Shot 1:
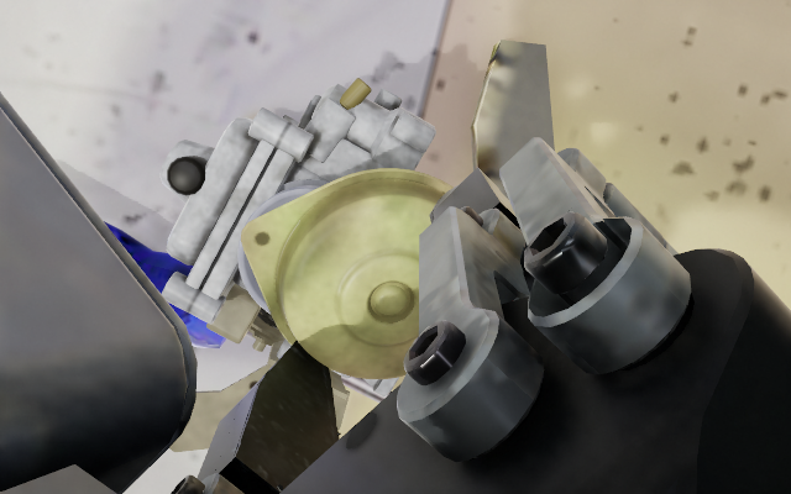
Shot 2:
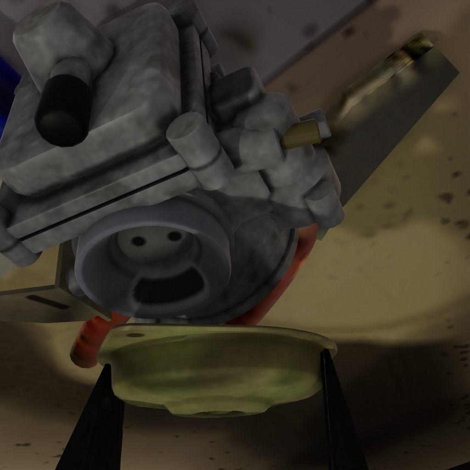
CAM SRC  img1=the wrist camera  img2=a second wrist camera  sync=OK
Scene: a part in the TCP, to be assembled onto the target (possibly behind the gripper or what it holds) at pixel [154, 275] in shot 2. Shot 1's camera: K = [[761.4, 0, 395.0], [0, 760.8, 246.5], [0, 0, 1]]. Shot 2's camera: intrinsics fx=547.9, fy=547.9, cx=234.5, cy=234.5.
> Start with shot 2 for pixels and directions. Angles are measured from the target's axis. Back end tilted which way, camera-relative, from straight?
Away from the camera.
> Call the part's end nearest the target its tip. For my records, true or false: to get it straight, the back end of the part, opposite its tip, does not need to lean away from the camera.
True
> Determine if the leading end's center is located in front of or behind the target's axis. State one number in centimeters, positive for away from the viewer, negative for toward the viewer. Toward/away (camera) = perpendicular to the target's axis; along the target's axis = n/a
1.2
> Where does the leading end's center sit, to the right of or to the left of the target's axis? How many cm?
1.3 cm right
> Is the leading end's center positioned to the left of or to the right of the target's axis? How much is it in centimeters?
1.3 cm right
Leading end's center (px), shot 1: (382,277)
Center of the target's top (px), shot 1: (307,257)
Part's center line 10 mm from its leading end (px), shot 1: (389,298)
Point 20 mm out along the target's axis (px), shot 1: (300,271)
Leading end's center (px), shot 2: (217,355)
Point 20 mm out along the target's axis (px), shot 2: (152,355)
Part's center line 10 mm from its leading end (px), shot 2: (218,402)
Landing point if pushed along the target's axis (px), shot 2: (214,305)
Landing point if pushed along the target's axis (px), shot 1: (381,267)
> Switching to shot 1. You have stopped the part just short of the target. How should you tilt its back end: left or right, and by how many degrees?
Left, 9°
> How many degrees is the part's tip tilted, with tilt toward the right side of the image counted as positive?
-9°
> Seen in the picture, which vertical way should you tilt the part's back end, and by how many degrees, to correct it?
Up, 17°
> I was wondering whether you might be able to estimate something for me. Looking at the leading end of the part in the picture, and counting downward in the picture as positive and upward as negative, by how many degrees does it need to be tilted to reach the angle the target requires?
+17°
